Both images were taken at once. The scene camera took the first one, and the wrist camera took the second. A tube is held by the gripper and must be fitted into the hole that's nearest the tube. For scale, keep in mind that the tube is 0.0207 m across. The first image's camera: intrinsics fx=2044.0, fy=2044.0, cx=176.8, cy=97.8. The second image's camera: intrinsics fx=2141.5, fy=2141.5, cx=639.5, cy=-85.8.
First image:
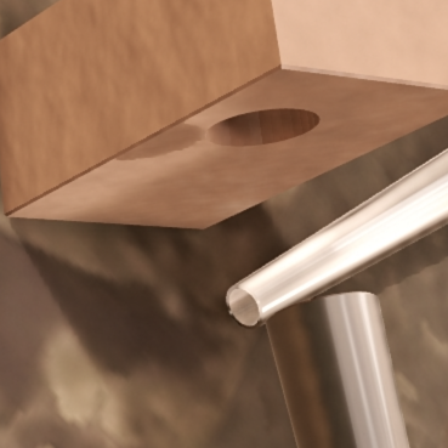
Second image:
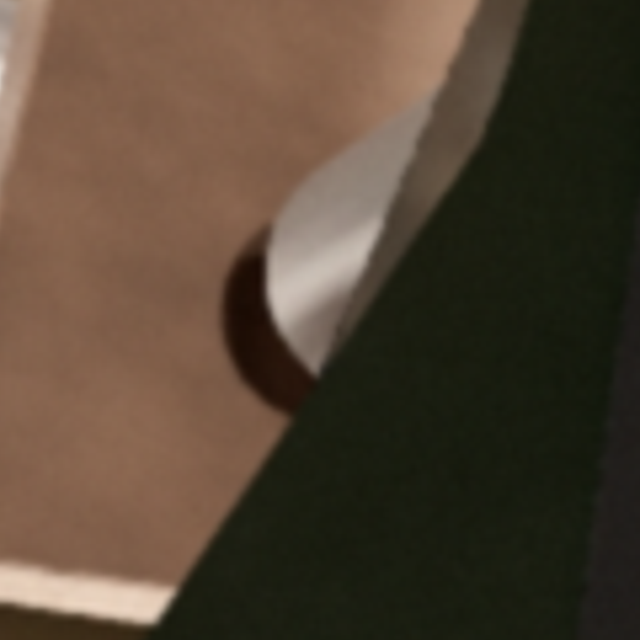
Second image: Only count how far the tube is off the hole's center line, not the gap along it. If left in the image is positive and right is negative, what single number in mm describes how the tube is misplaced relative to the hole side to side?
+4.5 mm

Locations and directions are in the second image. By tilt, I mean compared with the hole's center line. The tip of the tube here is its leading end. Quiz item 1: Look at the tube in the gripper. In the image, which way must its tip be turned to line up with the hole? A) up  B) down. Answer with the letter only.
B

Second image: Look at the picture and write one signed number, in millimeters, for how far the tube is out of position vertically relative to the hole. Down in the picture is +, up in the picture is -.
+3.3 mm

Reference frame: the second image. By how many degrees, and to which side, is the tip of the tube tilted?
3° to the right
